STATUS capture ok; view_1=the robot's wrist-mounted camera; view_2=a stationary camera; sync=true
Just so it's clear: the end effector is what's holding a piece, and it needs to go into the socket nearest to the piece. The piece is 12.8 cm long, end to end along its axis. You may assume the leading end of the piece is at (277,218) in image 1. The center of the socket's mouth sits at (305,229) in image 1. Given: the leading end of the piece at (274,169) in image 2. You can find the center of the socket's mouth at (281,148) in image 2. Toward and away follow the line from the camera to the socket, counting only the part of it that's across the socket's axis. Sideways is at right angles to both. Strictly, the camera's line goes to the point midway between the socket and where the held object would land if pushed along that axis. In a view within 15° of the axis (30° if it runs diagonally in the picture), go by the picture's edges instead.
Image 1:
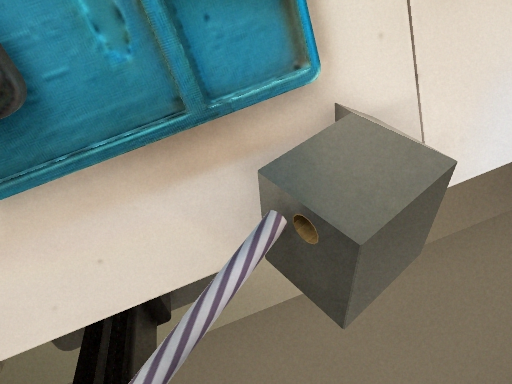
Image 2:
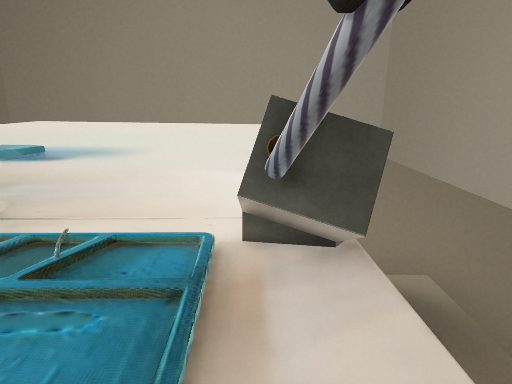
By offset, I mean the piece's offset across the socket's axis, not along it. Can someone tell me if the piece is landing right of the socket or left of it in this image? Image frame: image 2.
It's landing left of it.
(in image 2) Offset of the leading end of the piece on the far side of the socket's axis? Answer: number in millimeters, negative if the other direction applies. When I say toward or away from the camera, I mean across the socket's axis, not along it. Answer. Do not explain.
-8.9
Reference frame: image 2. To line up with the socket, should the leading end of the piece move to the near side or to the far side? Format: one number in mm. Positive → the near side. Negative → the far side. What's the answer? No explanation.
-8.9
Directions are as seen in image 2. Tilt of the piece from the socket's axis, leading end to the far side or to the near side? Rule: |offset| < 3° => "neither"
near side
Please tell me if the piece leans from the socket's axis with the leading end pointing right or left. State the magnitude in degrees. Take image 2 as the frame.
left, 9°
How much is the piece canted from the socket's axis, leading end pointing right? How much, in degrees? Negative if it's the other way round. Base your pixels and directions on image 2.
-9
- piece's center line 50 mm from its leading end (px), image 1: (166,360)
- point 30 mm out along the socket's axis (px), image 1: (225,289)
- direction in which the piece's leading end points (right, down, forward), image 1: [0.58, -0.68, 0.45]
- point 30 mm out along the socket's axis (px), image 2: (289,115)
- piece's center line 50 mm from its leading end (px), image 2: (330,76)
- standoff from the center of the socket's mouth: 2.8 mm
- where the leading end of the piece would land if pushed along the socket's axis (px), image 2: (274,171)
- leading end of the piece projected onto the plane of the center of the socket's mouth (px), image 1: (284,213)
